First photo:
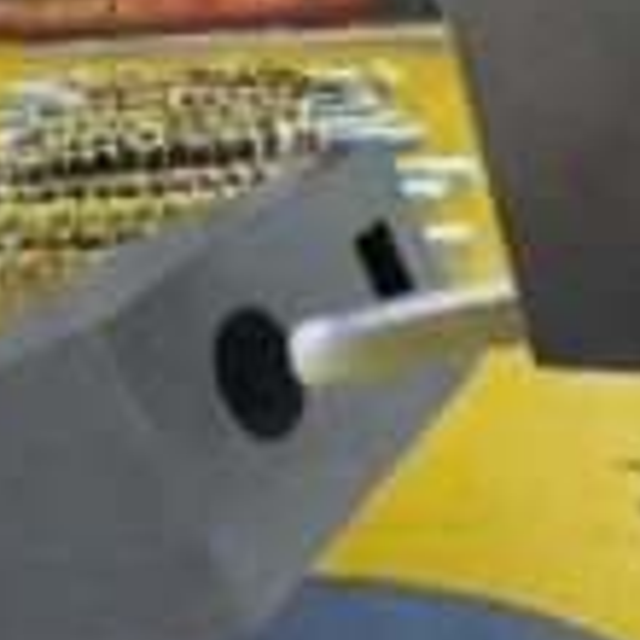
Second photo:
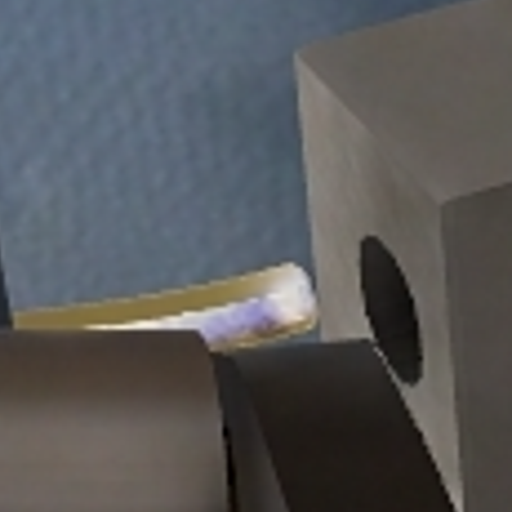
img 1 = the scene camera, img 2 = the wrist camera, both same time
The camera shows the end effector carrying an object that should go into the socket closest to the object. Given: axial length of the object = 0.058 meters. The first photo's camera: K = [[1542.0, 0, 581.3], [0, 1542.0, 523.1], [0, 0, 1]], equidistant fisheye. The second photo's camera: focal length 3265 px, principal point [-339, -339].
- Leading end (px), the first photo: [301, 357]
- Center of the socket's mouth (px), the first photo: [261, 373]
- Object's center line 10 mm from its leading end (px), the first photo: [472, 323]
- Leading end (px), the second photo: [312, 295]
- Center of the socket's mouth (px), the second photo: [390, 310]
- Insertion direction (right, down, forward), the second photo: [0.96, -0.23, 0.17]
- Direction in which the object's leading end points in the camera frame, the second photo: [0.99, -0.10, 0.13]
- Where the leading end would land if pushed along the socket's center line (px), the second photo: [392, 273]
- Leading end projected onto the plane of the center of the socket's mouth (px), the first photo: [232, 382]

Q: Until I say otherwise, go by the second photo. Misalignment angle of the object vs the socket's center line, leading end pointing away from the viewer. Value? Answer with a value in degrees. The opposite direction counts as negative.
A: 0

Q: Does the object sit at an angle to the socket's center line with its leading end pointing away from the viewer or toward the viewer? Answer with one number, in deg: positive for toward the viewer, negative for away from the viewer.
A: 0

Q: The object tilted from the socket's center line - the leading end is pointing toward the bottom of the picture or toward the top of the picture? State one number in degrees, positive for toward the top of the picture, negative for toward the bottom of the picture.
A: -8

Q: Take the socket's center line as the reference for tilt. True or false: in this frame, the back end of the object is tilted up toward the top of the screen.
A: True

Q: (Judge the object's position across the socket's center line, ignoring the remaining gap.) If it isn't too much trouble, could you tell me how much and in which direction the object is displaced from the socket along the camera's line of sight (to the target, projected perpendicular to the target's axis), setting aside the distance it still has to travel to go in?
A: 2.2 mm toward the camera

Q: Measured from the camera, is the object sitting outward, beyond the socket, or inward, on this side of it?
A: Inward

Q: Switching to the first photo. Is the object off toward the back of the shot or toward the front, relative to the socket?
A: Toward the front
